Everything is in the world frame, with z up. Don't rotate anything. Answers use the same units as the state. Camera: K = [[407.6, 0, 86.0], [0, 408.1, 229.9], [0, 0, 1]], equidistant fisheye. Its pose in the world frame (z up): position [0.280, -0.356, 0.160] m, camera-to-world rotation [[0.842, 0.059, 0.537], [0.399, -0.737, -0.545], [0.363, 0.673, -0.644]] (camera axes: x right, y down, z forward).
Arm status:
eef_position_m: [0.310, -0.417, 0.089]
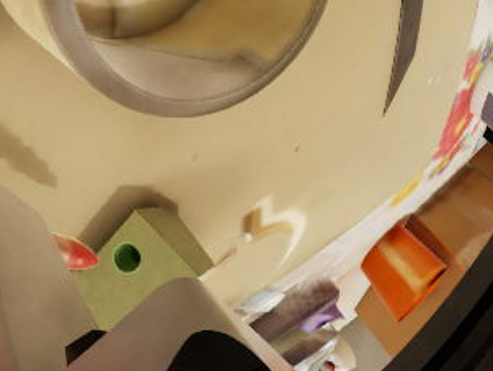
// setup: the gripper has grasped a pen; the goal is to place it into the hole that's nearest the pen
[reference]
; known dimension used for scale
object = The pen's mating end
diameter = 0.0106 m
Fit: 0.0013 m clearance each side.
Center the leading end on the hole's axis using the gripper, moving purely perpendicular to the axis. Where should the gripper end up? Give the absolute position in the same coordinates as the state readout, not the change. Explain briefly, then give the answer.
Now at [0.310, -0.417, 0.089]
Move by [0.000, -0.003, 0.002]
x: 0.310 + 0.000 = 0.310
y: -0.417 - 0.003 = -0.420
z: 0.089 + 0.002 = 0.091
Final answer: [0.310, -0.420, 0.091]
